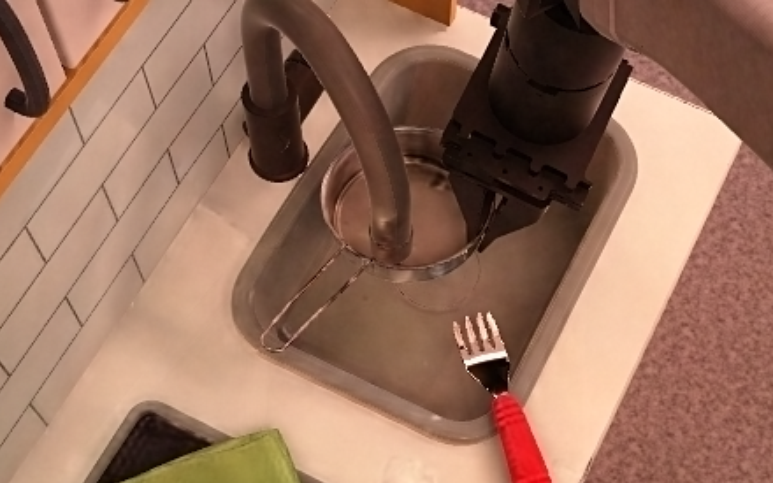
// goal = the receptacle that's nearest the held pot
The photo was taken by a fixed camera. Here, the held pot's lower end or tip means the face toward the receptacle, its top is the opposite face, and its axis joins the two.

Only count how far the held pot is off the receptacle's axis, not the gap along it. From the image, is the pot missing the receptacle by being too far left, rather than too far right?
Yes
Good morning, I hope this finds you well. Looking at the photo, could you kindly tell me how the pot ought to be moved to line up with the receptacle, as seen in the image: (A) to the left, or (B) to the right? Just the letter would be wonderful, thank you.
B
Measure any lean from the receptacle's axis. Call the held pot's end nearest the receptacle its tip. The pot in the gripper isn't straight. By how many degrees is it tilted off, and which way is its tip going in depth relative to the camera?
4°, tip toward the camera
